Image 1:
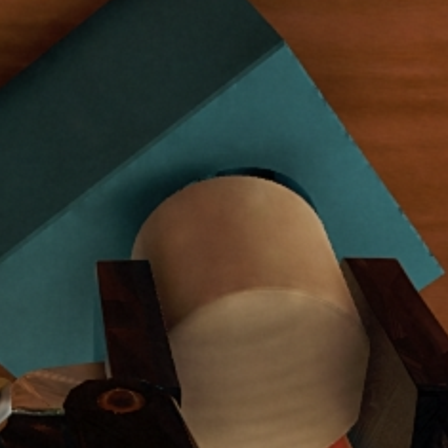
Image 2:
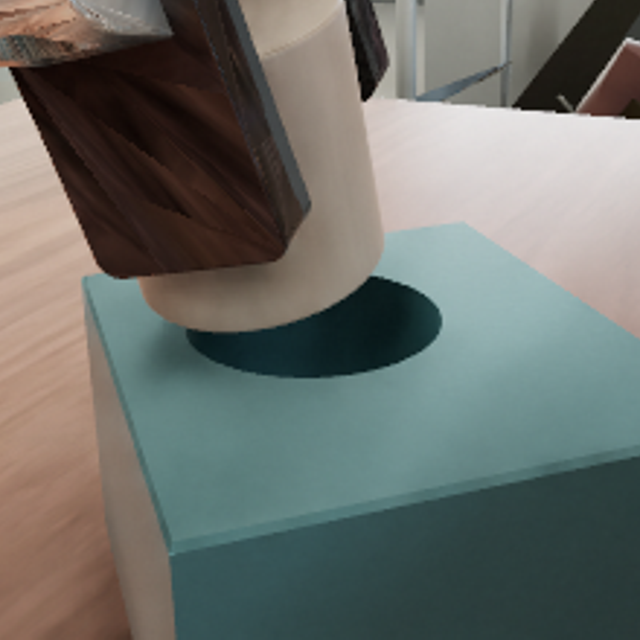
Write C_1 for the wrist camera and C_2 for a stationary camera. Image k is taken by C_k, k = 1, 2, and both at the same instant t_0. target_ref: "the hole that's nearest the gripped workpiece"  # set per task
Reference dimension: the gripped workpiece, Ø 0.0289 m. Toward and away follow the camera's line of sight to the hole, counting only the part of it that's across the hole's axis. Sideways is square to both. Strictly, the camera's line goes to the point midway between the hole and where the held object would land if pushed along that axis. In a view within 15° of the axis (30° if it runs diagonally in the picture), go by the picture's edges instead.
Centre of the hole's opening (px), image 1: (225, 253)
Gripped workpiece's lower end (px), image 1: (228, 261)
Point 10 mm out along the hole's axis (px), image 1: (250, 291)
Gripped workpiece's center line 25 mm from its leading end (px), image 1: (255, 363)
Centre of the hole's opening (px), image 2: (312, 318)
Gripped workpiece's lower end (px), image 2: (262, 259)
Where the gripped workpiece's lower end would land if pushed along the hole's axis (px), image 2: (265, 324)
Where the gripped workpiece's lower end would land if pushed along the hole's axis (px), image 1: (208, 230)
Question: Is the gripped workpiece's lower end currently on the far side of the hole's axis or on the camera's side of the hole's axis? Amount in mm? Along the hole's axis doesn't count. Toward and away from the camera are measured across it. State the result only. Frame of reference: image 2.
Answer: Camera's side, 1.3 mm
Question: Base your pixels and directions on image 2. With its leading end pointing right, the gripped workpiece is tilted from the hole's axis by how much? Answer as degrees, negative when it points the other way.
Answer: +9
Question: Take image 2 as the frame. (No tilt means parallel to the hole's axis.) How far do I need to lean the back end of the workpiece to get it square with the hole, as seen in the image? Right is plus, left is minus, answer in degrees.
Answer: 9°
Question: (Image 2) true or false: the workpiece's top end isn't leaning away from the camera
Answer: true
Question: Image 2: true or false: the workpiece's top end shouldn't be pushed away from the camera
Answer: false
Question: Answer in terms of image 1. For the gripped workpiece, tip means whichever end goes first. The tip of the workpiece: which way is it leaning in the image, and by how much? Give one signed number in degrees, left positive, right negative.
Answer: -9°
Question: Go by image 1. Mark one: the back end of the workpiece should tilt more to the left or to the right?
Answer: right
